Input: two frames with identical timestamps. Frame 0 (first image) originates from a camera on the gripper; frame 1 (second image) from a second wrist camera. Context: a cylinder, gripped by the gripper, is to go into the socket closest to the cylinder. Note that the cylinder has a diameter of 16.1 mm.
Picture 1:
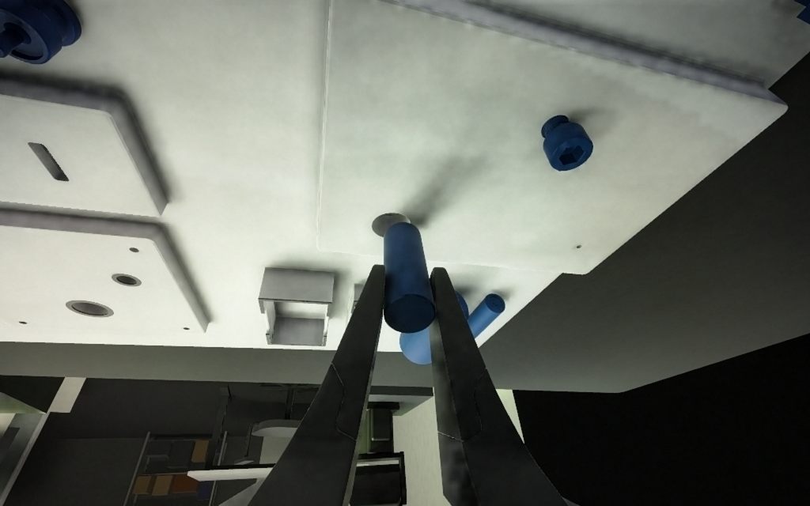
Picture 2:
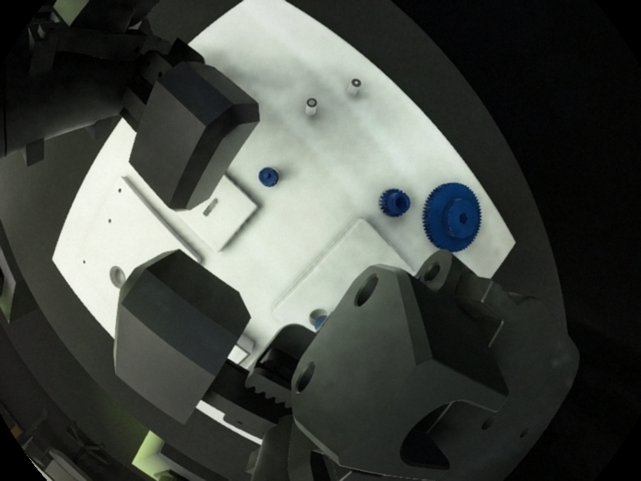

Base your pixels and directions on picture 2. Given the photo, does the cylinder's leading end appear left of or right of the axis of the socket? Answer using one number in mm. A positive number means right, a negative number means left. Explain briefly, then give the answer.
Leading end at (324, 325), socket at (319, 318)
Gap along the axis ≈ 5.8 mm
Pushed straight in, it lands at (323, 321)
Its miss has a component of 3.1 px right
Scale that way ≈ 1.23 px/mm
Offset = 3.1 / 1.23 = 2.5 mm
Answer: 2.5

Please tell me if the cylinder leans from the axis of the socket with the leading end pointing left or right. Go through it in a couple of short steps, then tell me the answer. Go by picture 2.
Leading end at (324, 325)
10 mm back along its center line: (327, 326)
If it were straight, that would be at (325, 331)
The difference has a component of 3.3 px right
At about 1.32 px/mm, that's 3.3 / 1.32 = 2.5 mm
Its back end leans asin(2.5 / 10) = 14° that way, so its leading end points left
Answer: left

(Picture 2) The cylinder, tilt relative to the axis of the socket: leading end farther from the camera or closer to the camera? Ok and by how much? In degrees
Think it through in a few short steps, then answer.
Leading end at (324, 325)
10 mm back along its center line: (327, 326)
If it were straight, that would be at (325, 331)
The difference has a component of 3.3 px closer to the camera
At about 1.13 px/mm, that's 3.3 / 1.13 = 2.9 mm
Its back end leans asin(2.9 / 10) = 17° that way, so its leading end points farther from the camera
Answer: farther, 17°

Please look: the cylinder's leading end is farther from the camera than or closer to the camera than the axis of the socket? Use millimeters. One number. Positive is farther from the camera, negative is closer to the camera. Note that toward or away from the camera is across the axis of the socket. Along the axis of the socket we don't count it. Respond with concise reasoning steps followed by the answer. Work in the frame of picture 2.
Picture 2: leading end at (324, 325), socket at (319, 318)
Picture 1: leading end at (402, 238), socket at (391, 226)
Let g be the gap along the axis, d the offset away from picture 2's camera, and s the offset to the right in picture 2
s ≈ 2.5 mm
In picture 2 it looks 6.2 mm out along the axis: 0.45 g + 0.89 d - 0.01 s = 6.2
In picture 1 it looks 5.4 mm out along the axis: 0.76 g + 0.49 d - 0.42 s = 5.4
Solving: g = 5.9 mm, d = 4.0 mm
Answer: 4.0
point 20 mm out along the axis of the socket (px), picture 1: (393, 264)
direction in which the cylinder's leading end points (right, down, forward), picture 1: [-0.05, -0.52, 0.85]
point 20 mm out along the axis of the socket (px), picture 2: (321, 330)
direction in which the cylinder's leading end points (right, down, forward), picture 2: [-0.27, 0.19, 0.94]
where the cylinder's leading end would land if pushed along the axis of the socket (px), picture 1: (401, 227)
